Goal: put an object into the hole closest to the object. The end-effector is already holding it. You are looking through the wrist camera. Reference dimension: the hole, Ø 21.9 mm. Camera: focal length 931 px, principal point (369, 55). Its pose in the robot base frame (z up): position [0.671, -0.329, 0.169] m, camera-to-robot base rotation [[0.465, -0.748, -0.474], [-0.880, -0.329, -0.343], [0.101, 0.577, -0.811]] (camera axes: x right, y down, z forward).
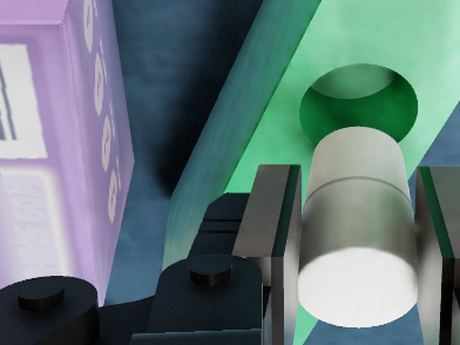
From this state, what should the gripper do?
Tilt the object's rear end 5° right and 2° toward the camera, pivoting on its leading end. Move the object 1.4 mm right and 8.0 mm toward the camera. Then guide it straight in.

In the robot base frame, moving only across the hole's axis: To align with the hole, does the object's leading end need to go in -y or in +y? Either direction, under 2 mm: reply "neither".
+y

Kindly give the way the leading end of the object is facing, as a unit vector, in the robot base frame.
[0.09, -0.06, -0.99]

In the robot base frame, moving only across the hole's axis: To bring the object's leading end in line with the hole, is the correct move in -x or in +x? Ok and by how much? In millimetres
+x, 7.4 mm

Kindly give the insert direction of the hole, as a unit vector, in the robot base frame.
[0.00, 0.00, -1.00]
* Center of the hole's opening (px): (358, 112)
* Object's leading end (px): (357, 158)
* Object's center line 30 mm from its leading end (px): (358, 290)
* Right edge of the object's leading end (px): (403, 154)
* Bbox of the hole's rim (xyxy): [299, 63, 418, 157]
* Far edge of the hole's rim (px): (365, 156)
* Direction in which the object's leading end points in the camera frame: [-0.01, -0.62, 0.79]
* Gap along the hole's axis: 3.6 mm
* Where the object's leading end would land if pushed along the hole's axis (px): (356, 145)
